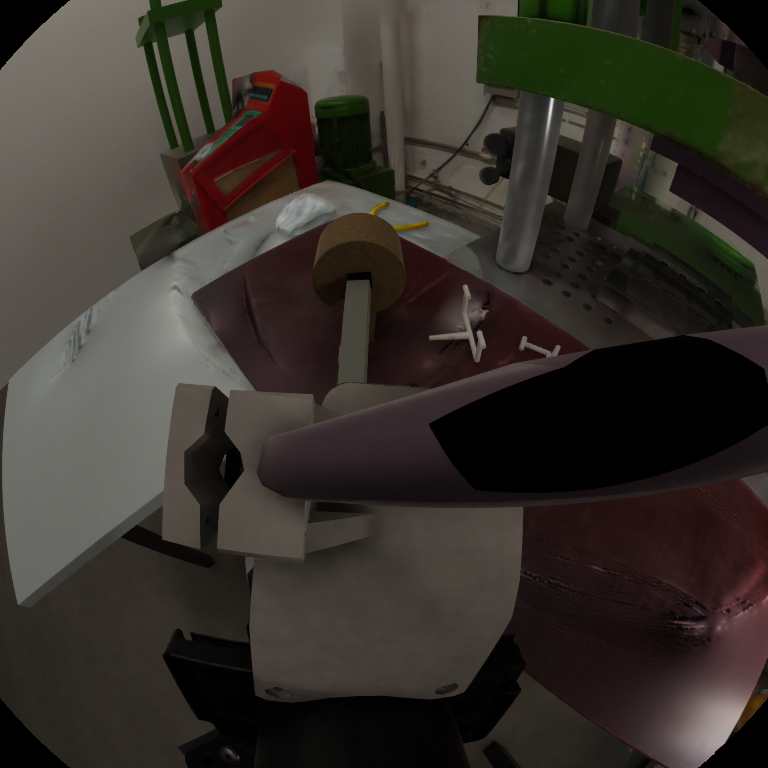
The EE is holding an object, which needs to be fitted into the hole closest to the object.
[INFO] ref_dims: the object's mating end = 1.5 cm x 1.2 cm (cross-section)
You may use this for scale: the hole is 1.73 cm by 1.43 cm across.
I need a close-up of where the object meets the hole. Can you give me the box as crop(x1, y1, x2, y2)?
crop(330, 260, 440, 370)
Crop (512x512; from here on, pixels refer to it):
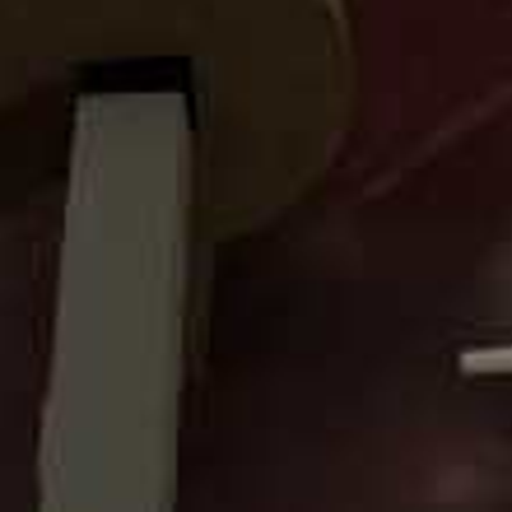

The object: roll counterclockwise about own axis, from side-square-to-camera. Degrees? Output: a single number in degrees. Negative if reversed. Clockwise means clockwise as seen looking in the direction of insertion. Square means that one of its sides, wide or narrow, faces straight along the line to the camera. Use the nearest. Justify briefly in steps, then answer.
Across its leading end, its midline runs from (83, 120) to (188, 116)
Square to the camera, that would run from (82, 114) to (188, 121)
So it's rolled about 10° counterclockwise
=> 10

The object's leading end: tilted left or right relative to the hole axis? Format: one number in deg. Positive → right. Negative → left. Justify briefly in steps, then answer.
Leading end at (135, 118)
50 mm back along its center line: (113, 428)
If it were straight, that would be at (133, 368)
The difference has a component of 20.0 px left
At about 8.1 px/mm, that's 20.0 / 8.1 = 2.5 mm
Its rear end leans asin(2.5 / 50) = 3° that way, so its leading end points right
=> 3

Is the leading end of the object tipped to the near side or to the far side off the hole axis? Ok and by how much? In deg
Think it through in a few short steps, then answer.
Leading end at (135, 118)
50 mm back along its center line: (113, 428)
If it were straight, that would be at (133, 368)
The difference has a component of 69.0 px to the far side
At about 5.52 px/mm, that's 69.0 / 5.52 = 12.5 mm
Its rear end leans asin(12.5 / 50) = 14° that way, so its leading end points to the near side
=> 14° to the near side

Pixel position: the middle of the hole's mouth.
(134, 97)

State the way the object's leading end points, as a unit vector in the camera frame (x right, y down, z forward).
[0.02, -0.93, 0.38]

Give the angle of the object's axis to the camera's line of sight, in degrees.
51

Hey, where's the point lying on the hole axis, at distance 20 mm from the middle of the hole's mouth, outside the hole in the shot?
(133, 184)

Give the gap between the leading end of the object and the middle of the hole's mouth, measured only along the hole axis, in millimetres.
5.3

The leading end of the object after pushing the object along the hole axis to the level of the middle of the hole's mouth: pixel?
(135, 96)
